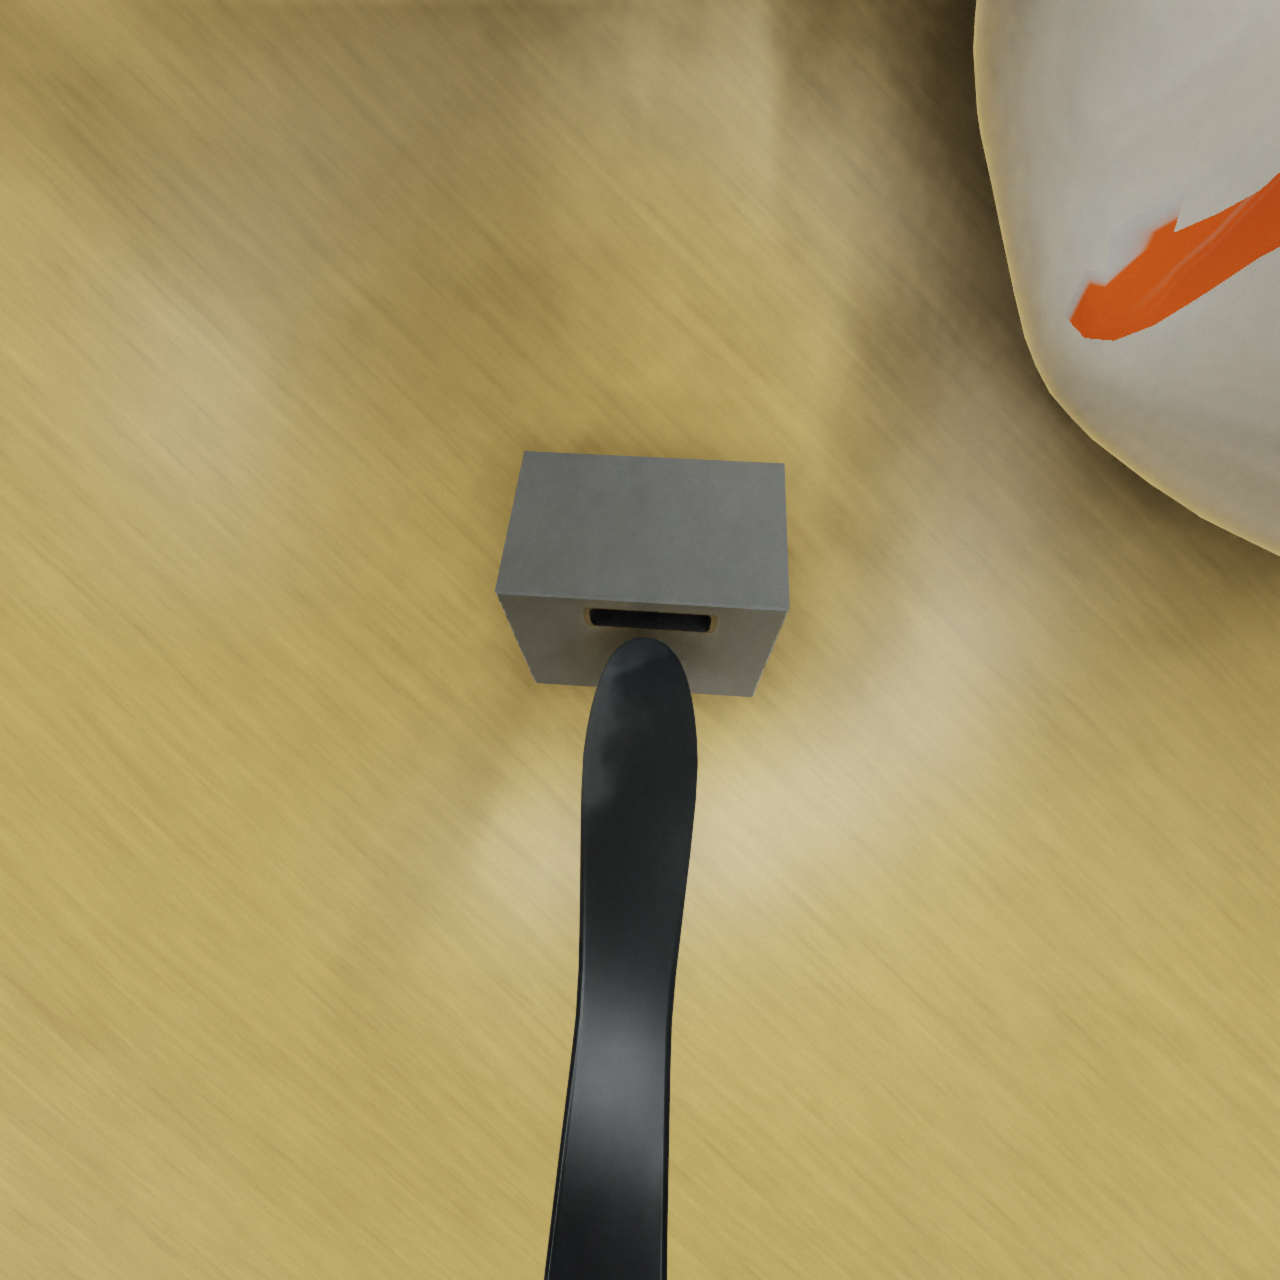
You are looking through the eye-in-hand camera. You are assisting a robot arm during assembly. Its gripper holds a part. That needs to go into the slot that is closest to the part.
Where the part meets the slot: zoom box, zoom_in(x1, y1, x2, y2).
zoom_in(380, 530, 970, 1120)
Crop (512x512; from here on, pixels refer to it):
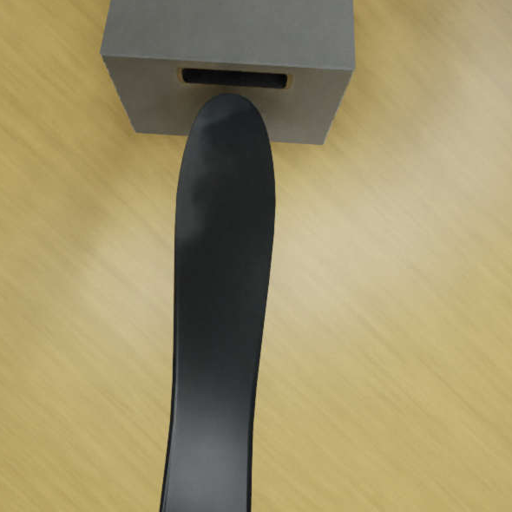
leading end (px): x=231, y=94
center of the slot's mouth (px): x=234, y=78
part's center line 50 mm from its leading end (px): x=216, y=333
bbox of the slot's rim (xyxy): [180, 67, 288, 88]
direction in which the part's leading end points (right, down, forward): [0.06, -0.84, 0.55]
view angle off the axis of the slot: 62°
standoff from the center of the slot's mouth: 4 mm
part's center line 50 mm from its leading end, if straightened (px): x=212, y=336
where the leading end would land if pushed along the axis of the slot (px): x=233, y=77
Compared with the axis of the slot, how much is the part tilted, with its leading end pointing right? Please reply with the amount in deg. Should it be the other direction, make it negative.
-1
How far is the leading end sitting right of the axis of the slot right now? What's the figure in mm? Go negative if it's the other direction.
0
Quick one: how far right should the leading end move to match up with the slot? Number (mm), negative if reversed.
0
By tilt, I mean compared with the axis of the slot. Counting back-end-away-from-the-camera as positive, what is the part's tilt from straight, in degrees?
-7 degrees
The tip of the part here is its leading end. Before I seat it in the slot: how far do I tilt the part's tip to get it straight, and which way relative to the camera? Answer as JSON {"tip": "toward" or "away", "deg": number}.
{"tip": "toward", "deg": 7}
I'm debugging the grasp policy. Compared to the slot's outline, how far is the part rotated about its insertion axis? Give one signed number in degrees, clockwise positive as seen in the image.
7°
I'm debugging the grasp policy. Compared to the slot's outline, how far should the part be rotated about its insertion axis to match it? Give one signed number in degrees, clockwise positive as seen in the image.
-7°
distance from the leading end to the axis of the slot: 1 mm
